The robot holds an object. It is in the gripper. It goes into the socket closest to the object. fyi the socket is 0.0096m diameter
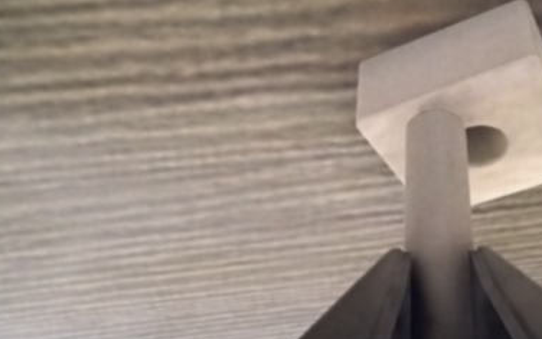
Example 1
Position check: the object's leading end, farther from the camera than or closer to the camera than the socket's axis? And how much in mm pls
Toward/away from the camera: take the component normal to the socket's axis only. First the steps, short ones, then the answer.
Leading end at [435, 128], socket at [478, 148]
Gap along the axis ≈ 3.2 mm
Pushed straight in, it lands at [434, 112]
Its miss has a component of 39.7 px closer to the camera
Scale that way ≈ 4.35 px/mm
Offset = 39.7 / 4.35 = 9.1 mm
Final answer: closer, 9.1 mm

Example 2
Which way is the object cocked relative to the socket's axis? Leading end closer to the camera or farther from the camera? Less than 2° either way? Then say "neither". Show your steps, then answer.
Leading end at [435, 128]
30 mm back along its center line: [438, 317]
If it were straight, that would be at [447, 315]
The difference has a component of 1.1 px farther from the camera
At about 4.11 px/mm, that's 1.1 / 4.11 = 0.3 mm
Its rear end leans asin(0.3 / 30) = 1° that way, so its leading end points closer to the camera
Final answer: neither
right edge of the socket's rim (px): [508, 145]
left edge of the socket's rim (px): [448, 151]
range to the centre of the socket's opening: 10.2 cm
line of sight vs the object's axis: 47°
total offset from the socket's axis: 11.1 mm
